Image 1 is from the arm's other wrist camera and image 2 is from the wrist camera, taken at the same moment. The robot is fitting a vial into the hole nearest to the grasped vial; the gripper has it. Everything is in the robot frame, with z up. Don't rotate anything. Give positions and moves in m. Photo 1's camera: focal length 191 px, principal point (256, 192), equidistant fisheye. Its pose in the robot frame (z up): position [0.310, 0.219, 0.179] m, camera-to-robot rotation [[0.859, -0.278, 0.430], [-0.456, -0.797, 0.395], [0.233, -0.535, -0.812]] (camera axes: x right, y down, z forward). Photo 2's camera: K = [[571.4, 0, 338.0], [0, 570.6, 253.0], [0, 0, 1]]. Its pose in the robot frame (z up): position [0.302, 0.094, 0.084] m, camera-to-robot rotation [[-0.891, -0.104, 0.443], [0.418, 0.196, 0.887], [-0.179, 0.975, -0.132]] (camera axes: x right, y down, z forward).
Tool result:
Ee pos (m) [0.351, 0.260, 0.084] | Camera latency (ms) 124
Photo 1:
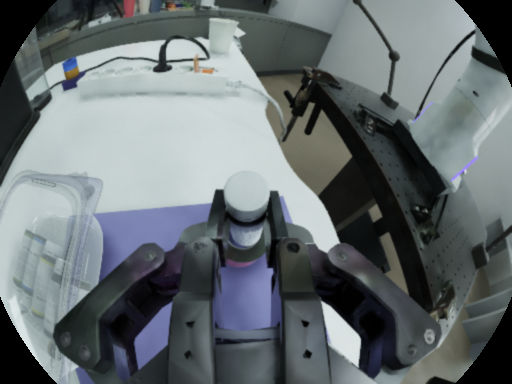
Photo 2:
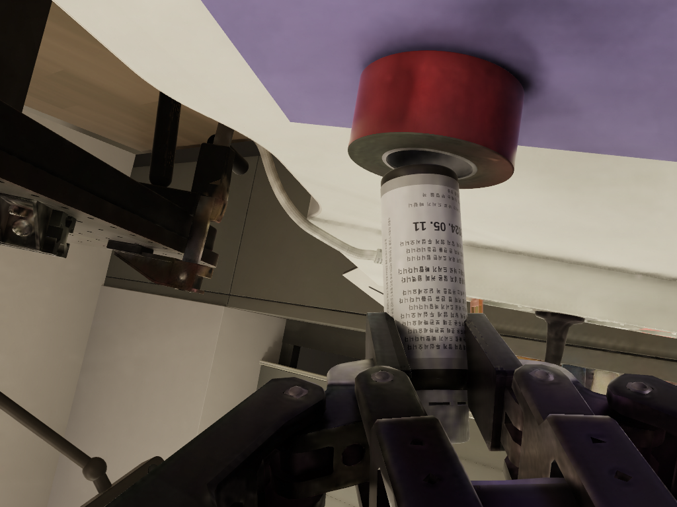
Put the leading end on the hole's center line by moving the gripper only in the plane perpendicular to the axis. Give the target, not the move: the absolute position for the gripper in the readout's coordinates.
[0.349, 0.263, 0.084]
